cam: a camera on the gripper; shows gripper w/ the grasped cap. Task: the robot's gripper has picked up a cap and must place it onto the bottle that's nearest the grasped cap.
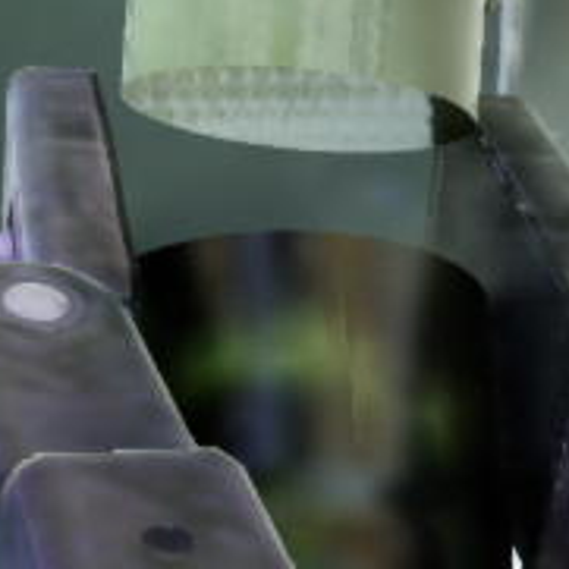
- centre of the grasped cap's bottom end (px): (281, 313)
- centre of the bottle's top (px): (295, 111)
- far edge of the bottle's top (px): (292, 148)
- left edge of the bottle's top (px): (118, 94)
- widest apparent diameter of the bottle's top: 358 px
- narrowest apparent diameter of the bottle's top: 81 px
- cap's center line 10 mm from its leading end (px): (289, 443)
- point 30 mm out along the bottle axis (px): (267, 515)
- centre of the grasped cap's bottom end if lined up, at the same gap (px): (281, 309)
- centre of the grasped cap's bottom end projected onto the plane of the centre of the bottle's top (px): (295, 117)
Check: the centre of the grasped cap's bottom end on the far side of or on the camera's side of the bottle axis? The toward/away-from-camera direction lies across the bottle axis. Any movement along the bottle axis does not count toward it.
far side
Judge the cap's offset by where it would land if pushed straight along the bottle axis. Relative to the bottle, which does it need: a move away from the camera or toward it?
toward
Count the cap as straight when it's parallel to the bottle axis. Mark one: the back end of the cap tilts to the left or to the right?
right
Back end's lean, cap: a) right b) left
a
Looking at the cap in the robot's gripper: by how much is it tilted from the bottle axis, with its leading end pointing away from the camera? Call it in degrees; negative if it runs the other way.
14.1
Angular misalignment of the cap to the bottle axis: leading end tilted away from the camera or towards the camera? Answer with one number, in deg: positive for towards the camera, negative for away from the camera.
-14.1
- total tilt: 15.6°
